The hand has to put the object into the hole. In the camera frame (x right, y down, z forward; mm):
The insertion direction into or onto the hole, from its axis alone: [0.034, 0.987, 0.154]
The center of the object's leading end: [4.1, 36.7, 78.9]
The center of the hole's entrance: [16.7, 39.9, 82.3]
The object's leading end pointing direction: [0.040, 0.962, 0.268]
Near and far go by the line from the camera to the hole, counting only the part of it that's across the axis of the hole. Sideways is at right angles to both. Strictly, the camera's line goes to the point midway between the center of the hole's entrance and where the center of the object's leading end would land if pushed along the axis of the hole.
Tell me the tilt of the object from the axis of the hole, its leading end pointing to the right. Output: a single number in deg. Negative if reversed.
0
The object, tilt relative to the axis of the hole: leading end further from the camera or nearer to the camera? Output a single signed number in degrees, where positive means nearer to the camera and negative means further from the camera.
-7
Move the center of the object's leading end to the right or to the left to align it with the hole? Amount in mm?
12 mm right
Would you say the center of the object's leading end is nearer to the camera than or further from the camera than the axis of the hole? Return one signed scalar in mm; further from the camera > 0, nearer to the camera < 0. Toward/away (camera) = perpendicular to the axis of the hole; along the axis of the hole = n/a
-4
